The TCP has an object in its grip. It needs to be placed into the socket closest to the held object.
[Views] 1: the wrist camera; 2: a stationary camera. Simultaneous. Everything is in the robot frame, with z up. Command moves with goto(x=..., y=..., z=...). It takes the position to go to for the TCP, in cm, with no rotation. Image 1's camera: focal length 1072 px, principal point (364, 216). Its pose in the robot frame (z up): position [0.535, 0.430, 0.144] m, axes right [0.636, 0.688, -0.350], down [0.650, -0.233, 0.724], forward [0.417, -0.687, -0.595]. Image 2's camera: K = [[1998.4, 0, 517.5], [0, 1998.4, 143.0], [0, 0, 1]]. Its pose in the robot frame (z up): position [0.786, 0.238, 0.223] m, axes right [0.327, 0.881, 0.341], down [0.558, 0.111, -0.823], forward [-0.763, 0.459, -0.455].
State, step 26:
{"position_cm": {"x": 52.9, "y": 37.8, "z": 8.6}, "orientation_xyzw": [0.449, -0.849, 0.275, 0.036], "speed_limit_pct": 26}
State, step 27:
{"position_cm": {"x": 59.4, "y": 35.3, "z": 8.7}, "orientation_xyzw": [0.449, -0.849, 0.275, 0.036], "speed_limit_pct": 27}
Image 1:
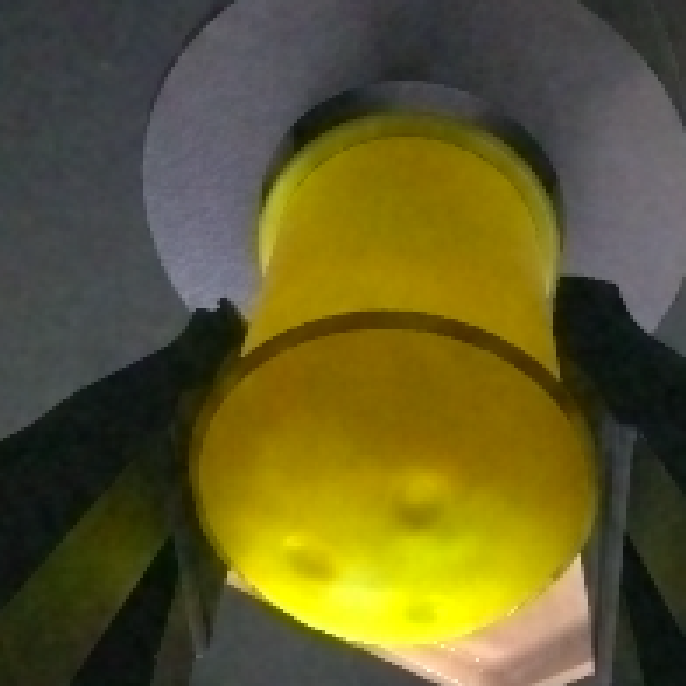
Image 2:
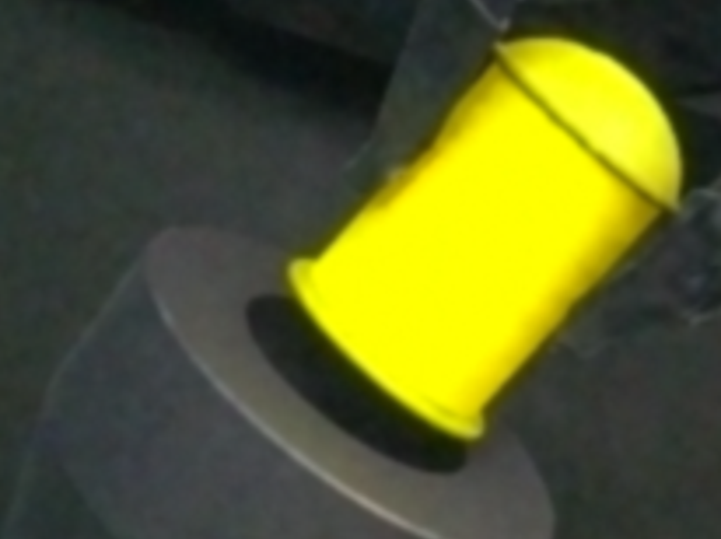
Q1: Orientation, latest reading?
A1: [0.449, -0.849, 0.275, 0.036]
